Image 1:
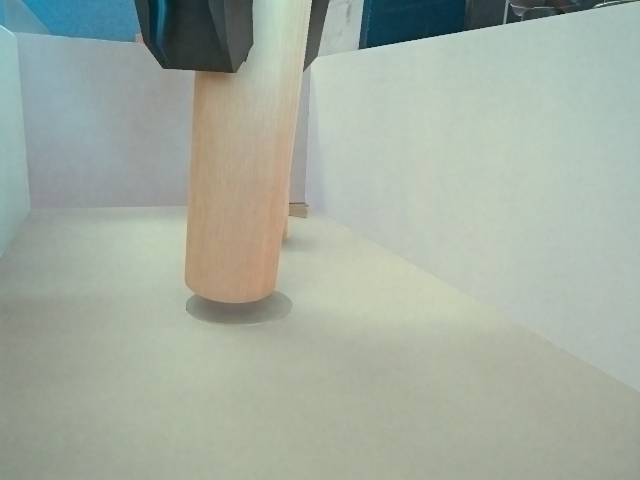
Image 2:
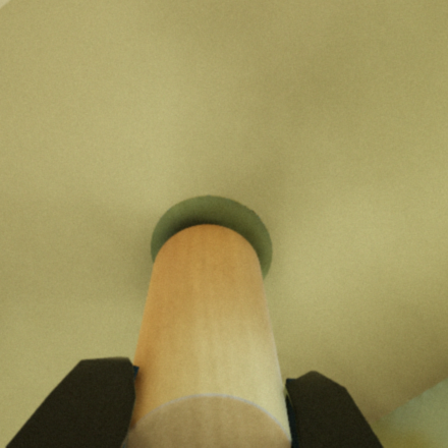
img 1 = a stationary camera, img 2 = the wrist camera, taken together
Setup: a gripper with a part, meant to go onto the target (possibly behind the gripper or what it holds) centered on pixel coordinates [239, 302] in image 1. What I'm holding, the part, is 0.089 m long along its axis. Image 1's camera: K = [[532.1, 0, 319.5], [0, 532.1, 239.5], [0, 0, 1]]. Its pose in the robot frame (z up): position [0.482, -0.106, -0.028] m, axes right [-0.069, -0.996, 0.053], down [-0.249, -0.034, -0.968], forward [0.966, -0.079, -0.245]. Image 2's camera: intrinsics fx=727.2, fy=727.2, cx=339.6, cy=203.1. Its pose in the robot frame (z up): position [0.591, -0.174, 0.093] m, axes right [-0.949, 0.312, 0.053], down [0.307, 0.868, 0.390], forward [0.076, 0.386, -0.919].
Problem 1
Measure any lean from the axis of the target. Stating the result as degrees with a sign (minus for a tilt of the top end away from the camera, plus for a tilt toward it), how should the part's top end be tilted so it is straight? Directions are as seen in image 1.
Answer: -9°

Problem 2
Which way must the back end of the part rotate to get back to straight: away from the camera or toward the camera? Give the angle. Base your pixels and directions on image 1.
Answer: Away from the camera, 9°

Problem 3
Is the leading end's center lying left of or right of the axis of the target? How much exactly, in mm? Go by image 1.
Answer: 3.0 mm left

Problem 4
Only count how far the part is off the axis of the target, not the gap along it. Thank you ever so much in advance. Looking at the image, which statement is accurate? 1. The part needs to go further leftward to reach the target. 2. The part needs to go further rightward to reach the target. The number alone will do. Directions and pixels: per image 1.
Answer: 2

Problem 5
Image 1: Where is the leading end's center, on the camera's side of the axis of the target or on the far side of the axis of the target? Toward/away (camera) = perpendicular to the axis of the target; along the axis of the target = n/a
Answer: Far side

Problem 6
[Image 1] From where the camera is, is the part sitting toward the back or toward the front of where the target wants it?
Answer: back

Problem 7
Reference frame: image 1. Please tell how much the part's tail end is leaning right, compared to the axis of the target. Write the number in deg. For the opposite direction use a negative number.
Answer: 4

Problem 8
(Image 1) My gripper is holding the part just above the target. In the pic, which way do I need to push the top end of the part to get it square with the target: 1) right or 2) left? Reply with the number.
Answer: 2
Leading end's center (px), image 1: (230, 281)
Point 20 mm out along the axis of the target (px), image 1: (240, 242)
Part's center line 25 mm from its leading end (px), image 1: (237, 208)
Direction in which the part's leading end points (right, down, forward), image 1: [-0.14, 0.91, 0.38]
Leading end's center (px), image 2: (207, 274)
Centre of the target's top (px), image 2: (211, 252)
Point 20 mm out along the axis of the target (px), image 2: (203, 287)
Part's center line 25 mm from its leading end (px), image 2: (207, 311)
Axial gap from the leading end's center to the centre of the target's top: 6.7 mm
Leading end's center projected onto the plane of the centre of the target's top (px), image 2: (210, 263)
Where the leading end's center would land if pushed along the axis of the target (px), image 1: (230, 300)

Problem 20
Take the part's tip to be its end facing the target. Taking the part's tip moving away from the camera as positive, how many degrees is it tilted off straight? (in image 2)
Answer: 9°
